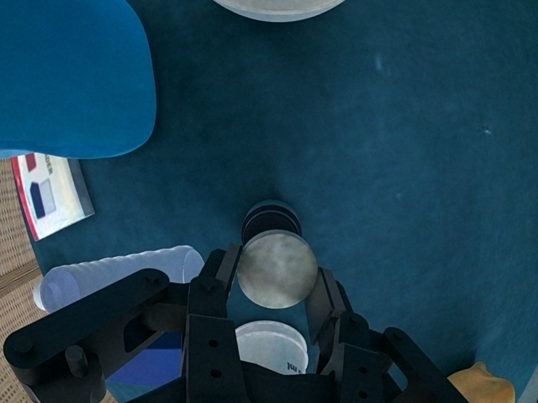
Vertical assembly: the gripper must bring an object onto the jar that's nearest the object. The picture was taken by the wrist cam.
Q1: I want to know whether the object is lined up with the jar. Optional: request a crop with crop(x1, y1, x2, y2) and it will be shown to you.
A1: crop(220, 180, 360, 320)
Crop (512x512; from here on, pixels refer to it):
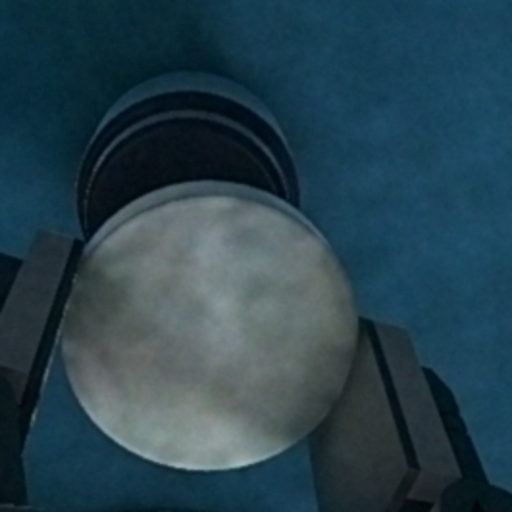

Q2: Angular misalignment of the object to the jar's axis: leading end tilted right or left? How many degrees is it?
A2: 2 degrees left

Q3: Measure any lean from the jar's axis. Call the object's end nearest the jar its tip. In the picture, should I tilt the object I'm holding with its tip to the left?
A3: No
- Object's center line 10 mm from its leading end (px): (210, 340)

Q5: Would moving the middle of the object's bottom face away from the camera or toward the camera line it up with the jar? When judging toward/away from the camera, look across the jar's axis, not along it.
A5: Toward

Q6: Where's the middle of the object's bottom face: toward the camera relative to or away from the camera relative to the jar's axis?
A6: Away
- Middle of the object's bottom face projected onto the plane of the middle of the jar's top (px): (206, 253)
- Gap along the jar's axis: 26 mm

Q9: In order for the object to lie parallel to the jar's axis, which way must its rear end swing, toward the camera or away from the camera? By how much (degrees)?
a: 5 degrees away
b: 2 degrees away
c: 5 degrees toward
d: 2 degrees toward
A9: a

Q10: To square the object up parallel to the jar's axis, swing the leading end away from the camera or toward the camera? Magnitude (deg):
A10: 5 degrees toward
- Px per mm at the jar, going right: 6.0
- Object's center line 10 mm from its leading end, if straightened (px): (207, 346)
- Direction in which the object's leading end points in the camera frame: [-0.02, -0.09, 1.00]
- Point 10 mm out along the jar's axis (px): (186, 241)
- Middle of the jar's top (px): (186, 221)
